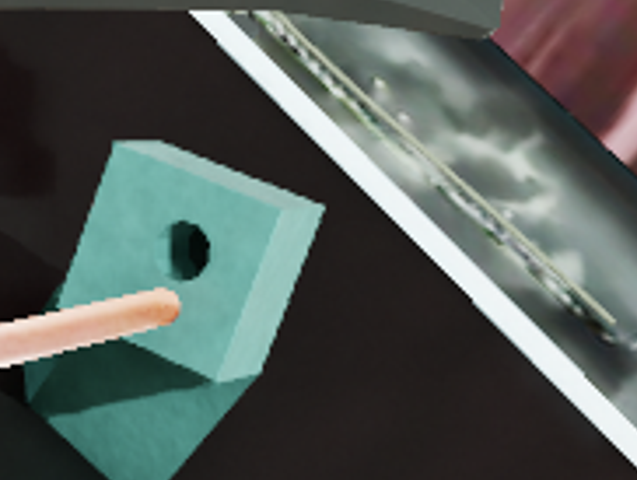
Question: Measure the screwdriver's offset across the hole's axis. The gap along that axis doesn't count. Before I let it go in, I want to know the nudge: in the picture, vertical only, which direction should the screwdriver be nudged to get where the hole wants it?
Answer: Up
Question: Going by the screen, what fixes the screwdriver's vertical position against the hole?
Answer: Bring it higher
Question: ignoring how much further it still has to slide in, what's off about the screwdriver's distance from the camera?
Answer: it's too far
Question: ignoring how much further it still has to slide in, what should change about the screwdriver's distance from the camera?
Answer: make it closer
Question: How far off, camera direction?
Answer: 2 mm too far from the camera.
